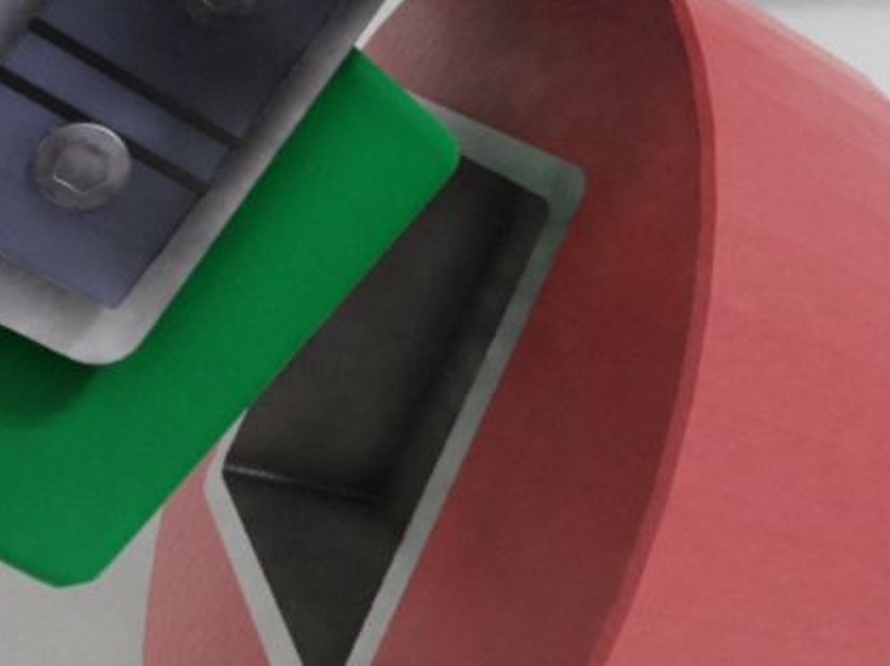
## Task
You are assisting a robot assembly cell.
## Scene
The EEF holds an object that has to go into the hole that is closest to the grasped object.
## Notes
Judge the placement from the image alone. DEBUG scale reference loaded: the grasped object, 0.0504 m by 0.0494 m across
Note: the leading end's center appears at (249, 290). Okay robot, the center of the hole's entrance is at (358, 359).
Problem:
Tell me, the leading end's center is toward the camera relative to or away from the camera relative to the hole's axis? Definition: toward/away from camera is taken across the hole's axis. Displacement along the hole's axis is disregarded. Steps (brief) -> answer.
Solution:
Leading end at (249, 290), hole at (358, 359)
Gap along the axis ≈ 13.8 mm
Pushed straight in, it lands at (366, 326)
Its miss has a component of 3.8 px away from the camera
Scale that way ≈ 3.63 px/mm
Offset = 3.8 / 3.63 = 1.0 mm
Answer: Away
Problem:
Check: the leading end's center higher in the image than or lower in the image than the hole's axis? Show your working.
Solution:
Leading end at (249, 290), hole at (358, 359)
Gap along the axis ≈ 13.8 mm
Pushed straight in, it lands at (366, 326)
Its miss has a component of 33.8 px up in the image
Scale that way ≈ 9.15 px/mm
Offset = 33.8 / 9.15 = 3.7 mm
Answer: Higher
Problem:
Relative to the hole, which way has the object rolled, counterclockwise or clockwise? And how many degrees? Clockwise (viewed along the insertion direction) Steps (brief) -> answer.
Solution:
Across its leading end, its midline runs from (80, 480) to (407, 114)
Matched to the hole, that would run from (80, 483) to (405, 113)
So it's rolled about 2° clockwise
Answer: Clockwise, 2 degrees
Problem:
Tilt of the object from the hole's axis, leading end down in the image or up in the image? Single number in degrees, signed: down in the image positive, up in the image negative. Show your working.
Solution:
Leading end at (249, 290)
10 mm back along its center line: (172, 234)
If it were straight, that would be at (155, 262)
The difference has a component of 31.0 px up in the image
At about 10.08 px/mm, that's 31.0 / 10.08 = 3.1 mm
Its tail end leans asin(3.1 / 10) = 18° that way, so its leading end points down in the image
Answer: 18
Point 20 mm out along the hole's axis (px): (182, 309)
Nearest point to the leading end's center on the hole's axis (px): (240, 325)
